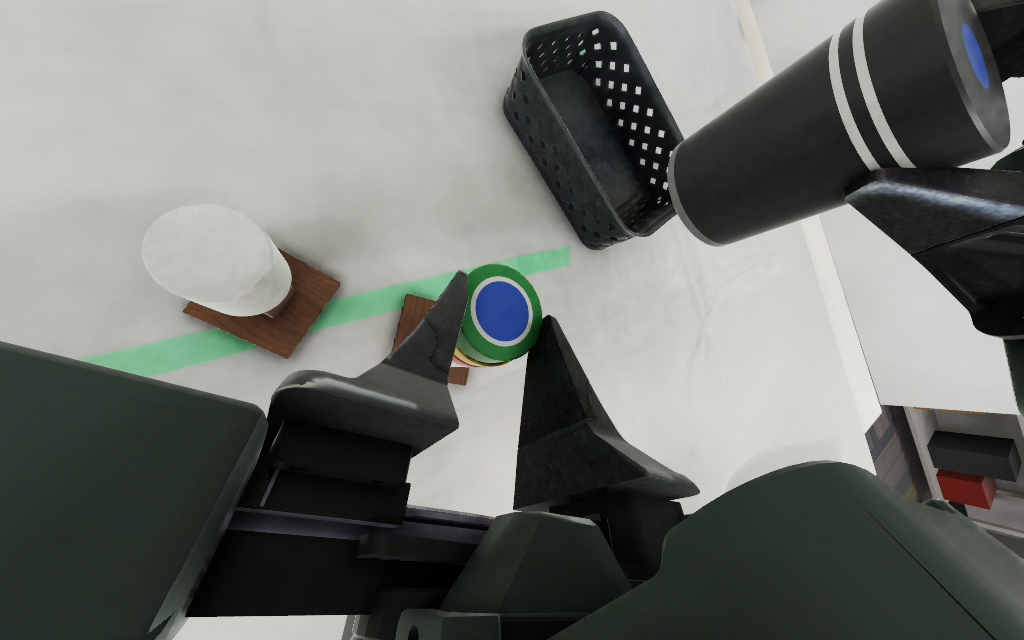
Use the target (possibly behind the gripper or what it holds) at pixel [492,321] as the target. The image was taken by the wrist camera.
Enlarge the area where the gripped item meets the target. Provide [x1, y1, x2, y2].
[390, 240, 560, 410]
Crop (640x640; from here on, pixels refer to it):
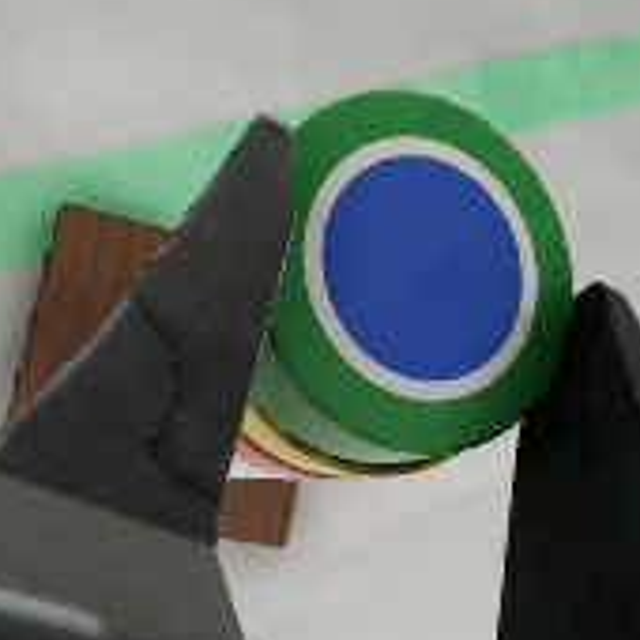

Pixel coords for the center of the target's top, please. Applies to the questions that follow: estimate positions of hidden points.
(386, 306)

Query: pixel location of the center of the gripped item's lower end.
(371, 289)

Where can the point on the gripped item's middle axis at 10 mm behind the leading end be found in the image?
(413, 272)

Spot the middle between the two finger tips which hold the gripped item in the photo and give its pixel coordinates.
(422, 237)

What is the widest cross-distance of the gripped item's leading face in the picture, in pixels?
346 px

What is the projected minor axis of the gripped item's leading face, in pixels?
301 px

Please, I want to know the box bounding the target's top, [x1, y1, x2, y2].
[221, 140, 534, 476]

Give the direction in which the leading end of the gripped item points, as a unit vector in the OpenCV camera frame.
[-0.52, 0.18, 0.84]

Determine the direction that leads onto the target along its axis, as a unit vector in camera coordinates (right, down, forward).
[-0.42, 0.13, 0.90]

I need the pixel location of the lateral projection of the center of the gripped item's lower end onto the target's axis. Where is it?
(394, 303)

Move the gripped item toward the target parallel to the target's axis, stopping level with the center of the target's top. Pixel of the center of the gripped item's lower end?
(363, 292)

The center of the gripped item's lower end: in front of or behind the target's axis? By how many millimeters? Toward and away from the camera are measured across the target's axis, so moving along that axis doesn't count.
in front, 2 mm

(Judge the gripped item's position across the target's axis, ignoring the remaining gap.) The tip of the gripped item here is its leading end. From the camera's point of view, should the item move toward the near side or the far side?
Toward the far side.

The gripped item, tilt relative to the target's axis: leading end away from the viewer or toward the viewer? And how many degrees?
toward, 7.2 deg
